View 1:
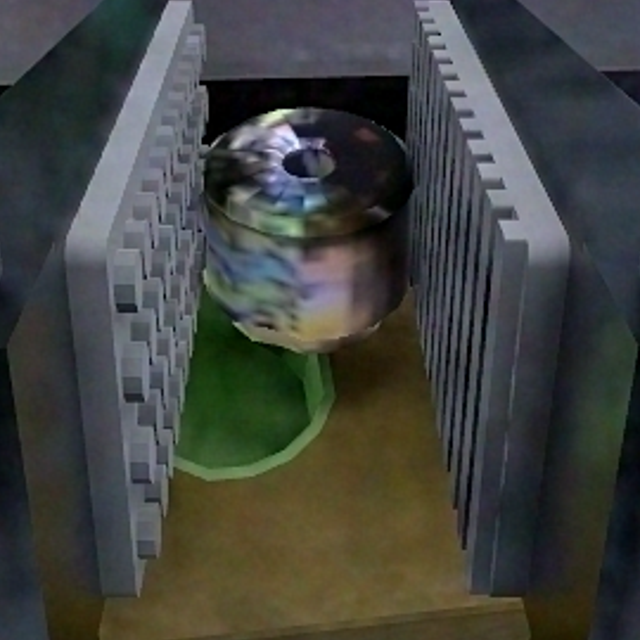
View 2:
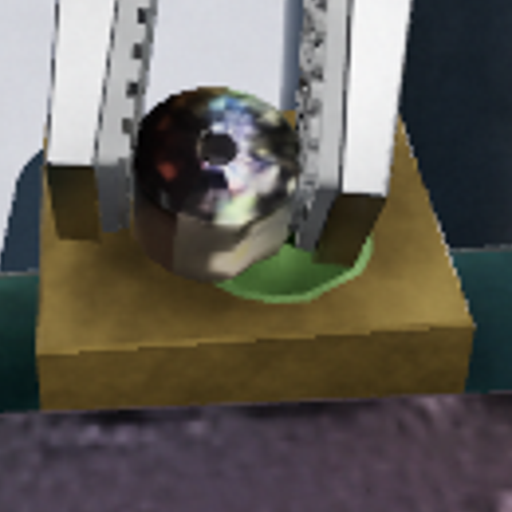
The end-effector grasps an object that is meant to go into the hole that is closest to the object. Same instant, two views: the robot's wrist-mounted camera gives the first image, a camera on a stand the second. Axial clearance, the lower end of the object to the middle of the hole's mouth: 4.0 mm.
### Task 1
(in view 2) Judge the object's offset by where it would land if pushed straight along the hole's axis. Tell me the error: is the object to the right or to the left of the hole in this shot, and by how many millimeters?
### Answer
To the left, 8.5 millimeters
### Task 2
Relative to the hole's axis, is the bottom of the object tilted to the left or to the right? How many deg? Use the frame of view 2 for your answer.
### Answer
4 deg left
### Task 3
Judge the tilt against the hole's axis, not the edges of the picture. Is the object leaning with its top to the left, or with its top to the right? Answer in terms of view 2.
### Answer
Top to the right
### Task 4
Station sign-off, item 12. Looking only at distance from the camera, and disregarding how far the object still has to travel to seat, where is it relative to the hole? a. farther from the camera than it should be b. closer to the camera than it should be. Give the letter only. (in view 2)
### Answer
b
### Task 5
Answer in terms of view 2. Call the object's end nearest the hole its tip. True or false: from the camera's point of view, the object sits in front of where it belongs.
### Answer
True
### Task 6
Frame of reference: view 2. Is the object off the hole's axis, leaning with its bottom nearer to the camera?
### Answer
No
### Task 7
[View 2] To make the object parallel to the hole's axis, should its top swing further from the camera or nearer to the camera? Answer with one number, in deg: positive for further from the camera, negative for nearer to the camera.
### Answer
+16
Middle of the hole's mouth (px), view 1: (216, 370)
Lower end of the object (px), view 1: (307, 310)
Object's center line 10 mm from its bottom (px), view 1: (307, 225)
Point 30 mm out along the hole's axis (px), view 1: (225, 163)
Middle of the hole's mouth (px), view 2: (277, 235)
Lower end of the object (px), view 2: (207, 233)
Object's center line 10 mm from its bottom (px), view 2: (213, 184)
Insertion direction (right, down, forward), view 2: [-0.03, 0.84, 0.54]
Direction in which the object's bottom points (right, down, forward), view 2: [-0.10, 0.66, 0.74]
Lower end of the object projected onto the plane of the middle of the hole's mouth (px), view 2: (207, 258)
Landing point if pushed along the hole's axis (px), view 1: (303, 333)
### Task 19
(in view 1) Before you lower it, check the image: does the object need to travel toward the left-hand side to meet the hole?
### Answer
Yes
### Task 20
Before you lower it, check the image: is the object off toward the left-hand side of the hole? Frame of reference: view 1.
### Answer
No
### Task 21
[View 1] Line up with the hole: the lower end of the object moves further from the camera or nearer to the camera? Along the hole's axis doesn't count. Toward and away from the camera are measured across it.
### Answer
Nearer
